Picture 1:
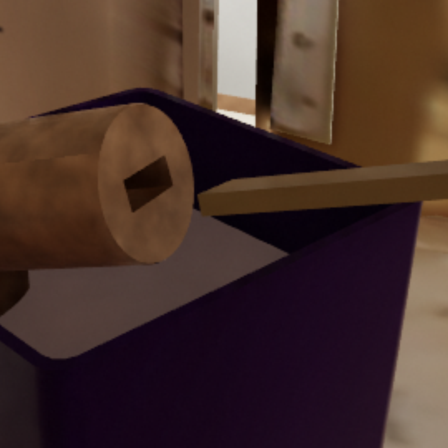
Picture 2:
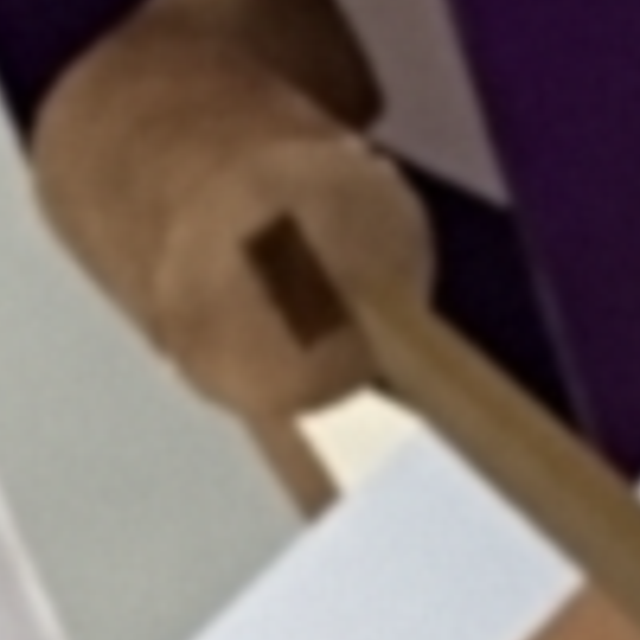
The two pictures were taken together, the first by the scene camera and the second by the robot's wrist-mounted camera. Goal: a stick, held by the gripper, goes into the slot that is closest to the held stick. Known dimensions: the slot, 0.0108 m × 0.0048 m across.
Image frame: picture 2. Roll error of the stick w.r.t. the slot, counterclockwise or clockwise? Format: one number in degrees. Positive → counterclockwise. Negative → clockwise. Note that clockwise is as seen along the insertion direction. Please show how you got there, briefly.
Across its leading end, its midline runs from [370, 342] to [406, 324]
Matched to the slot, that would run from [372, 345] to [405, 322]
So it's rolled about 8° clockwise
Answer: -8
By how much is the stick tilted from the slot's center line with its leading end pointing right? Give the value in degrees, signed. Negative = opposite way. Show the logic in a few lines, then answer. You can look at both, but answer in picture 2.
Leading end at [388, 333]
30 mm back along its center line: [557, 487]
If it were straight, that would be at [556, 481]
The difference has a component of 0.5 px right
At about 14.27 px/mm, that's 0.5 / 14.27 = 0.0 mm
Its rear end leans asin(0.0 / 30) = 0° that way
Answer: 0
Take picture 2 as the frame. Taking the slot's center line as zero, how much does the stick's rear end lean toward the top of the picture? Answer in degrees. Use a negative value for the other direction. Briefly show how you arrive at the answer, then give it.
Leading end at [388, 333]
30 mm back along its center line: [557, 487]
If it were straight, that would be at [556, 481]
The difference has a component of 6.8 px toward the bottom of the picture
At about 14.03 px/mm, that's 6.8 / 14.03 = 0.5 mm
Its rear end leans asin(0.5 / 30) = 1° that way, so its leading end points toward the top of the picture
Answer: -1
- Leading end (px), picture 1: [217, 197]
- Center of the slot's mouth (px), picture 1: [149, 183]
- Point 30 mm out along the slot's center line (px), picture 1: [339, 165]
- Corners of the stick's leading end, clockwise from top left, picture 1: [197, 194], [232, 179], [236, 200], [201, 216]
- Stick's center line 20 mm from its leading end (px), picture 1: [350, 186]
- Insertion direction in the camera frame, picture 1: [-0.86, 0.10, 0.50]
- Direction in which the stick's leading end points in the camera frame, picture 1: [-0.85, 0.10, 0.51]
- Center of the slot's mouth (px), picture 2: [295, 281]
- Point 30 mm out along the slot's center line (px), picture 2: [445, 417]
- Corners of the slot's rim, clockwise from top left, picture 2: [237, 243], [289, 208], [353, 318], [302, 353]
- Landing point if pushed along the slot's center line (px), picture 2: [331, 283]
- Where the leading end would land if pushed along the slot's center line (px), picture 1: [146, 203]
